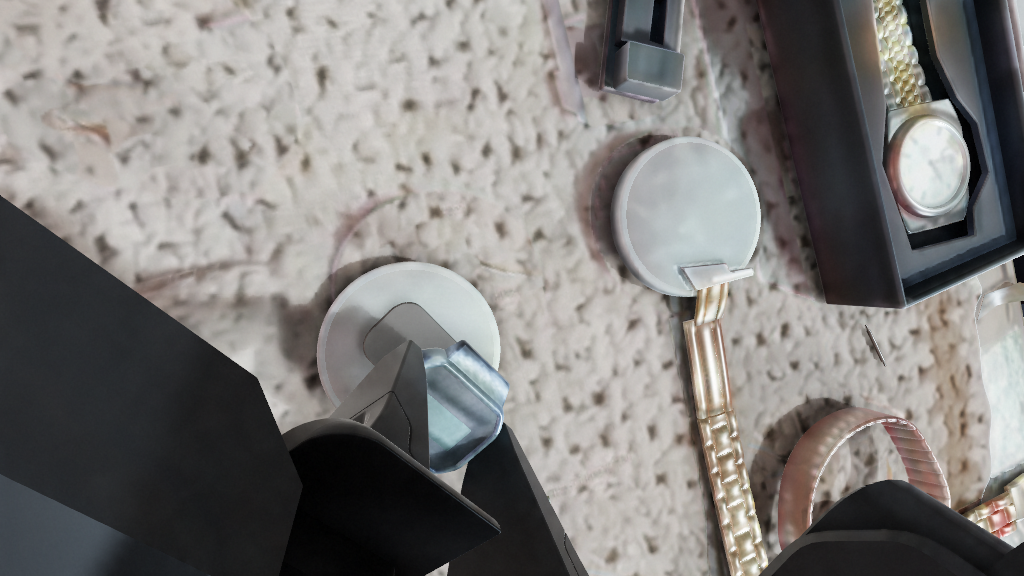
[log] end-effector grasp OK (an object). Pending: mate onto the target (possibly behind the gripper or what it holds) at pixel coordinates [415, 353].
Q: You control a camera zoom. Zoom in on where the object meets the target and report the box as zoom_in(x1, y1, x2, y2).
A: zoom_in(280, 220, 610, 550)
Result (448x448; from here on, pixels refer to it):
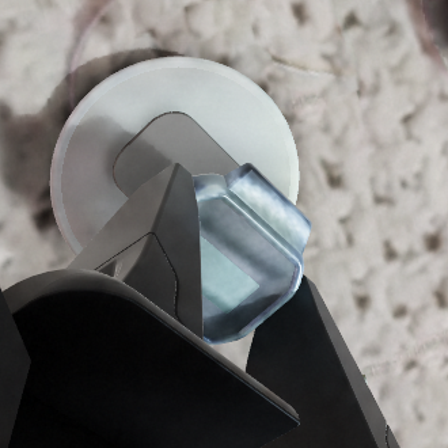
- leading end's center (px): [209, 251]

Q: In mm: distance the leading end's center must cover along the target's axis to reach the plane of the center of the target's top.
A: Can't tell exactly from nearly end-on: roughly 14 to 33 mm. A side view would settle it.
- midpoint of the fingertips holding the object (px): [219, 232]
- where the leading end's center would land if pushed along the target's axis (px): [198, 230]
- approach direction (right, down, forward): [-0.25, -0.02, 0.97]
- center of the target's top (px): [184, 180]

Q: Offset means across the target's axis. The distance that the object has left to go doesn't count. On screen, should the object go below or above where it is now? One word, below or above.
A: above

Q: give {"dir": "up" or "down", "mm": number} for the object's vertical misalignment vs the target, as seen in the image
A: {"dir": "down", "mm": 11.5}

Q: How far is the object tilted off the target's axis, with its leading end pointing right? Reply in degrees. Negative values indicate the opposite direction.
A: -2
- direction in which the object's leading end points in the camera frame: [-0.28, -0.39, 0.88]
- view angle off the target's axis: 9°
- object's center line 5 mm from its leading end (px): [213, 265]
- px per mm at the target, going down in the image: 4.4

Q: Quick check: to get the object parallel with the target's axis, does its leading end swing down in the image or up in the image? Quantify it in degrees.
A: 22° down
